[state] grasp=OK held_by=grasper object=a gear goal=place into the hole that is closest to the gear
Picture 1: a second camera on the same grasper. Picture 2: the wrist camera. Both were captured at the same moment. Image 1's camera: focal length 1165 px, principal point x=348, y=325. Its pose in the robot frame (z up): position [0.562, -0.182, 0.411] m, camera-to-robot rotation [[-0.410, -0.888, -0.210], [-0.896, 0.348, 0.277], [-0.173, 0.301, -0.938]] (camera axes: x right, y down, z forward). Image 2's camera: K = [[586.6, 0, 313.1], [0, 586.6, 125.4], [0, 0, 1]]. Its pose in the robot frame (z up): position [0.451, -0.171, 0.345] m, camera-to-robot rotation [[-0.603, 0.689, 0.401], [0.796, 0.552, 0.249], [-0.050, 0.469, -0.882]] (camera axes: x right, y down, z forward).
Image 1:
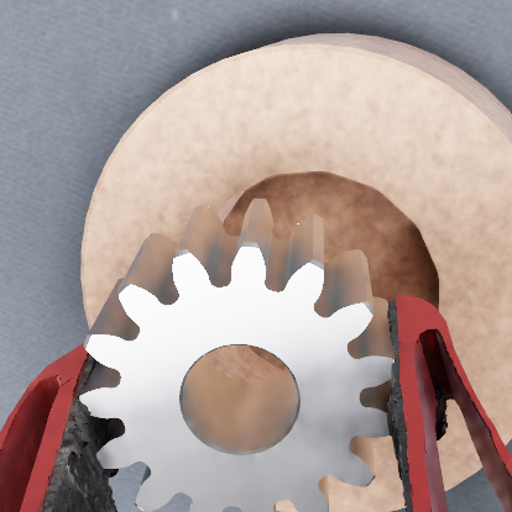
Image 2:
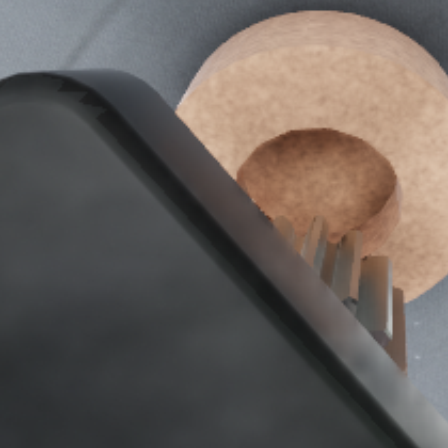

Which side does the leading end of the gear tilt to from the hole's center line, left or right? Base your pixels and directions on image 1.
Left

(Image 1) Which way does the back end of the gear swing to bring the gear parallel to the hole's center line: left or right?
Left

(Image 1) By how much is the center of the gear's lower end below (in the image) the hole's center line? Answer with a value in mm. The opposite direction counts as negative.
-2.8

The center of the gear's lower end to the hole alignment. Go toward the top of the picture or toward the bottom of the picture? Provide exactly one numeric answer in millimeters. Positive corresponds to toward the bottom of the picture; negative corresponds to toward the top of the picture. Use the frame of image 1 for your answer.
+2.8

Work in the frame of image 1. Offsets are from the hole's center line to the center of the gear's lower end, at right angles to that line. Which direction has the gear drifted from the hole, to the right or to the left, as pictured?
It has drifted to the left.

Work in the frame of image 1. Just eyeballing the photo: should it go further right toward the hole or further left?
It should go further right.

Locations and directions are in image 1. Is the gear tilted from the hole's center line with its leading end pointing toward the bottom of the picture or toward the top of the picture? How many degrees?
1° up
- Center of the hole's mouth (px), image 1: x=313, y=296
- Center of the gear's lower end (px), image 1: x=250, y=334
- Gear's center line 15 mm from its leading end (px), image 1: x=244, y=371
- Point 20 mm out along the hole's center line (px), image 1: x=288, y=331
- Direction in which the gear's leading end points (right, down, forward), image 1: [-0.03, -0.33, 0.94]
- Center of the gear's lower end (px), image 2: x=306, y=300
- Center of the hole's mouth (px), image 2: x=317, y=202
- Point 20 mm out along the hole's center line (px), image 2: x=313, y=252
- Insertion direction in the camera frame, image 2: [0.05, -0.47, 0.88]
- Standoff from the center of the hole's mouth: 31.0 mm
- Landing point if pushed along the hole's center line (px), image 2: x=313, y=215
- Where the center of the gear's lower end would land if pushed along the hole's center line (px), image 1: x=295, y=280

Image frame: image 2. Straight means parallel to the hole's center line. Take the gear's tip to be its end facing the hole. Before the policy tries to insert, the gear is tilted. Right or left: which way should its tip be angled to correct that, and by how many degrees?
Left, 5 degrees

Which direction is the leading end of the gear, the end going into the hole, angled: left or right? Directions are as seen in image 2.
right

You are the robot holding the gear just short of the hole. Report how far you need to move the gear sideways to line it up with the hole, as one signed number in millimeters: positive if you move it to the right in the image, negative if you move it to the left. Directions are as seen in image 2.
+0.6 mm

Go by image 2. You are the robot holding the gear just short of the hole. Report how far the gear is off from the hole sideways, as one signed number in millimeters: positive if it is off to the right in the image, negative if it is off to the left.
-0.6 mm
